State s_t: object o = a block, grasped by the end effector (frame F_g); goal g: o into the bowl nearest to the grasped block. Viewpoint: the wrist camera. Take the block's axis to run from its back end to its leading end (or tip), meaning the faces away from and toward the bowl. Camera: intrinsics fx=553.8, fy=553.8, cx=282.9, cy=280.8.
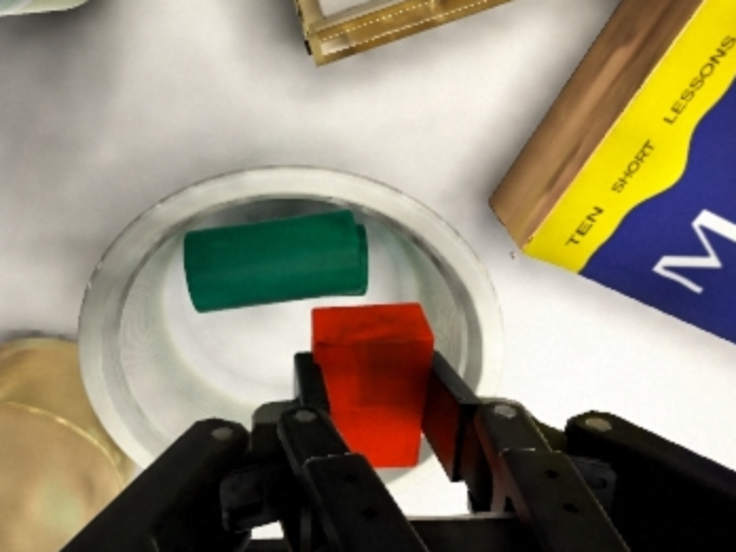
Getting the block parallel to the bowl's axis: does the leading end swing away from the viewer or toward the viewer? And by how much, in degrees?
toward, 1°
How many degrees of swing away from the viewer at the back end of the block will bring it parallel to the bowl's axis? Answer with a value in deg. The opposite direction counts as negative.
1
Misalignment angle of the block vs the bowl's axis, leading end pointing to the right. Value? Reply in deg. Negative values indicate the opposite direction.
-1
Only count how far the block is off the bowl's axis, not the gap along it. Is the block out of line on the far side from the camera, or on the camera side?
On the camera side, 15 mm.
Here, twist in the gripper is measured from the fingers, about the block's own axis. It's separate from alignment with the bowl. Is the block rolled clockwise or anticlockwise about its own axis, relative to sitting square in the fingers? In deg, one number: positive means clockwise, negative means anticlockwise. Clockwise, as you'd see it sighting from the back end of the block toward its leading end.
-2
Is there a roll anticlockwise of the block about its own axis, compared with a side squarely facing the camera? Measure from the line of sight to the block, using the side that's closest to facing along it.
no
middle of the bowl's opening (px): (289, 374)
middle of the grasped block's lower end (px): (361, 368)
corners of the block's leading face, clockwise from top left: (311, 302), (420, 302), (405, 427), (309, 427)
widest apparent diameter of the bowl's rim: 380 px
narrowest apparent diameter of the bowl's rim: 309 px
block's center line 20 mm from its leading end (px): (369, 409)
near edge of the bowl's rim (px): (268, 194)
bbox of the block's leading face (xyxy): [309, 302, 420, 427]
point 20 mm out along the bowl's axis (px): (289, 411)
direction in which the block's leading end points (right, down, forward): [0.00, -0.46, 0.89]
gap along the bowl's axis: 19 mm
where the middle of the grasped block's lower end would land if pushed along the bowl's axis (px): (355, 336)
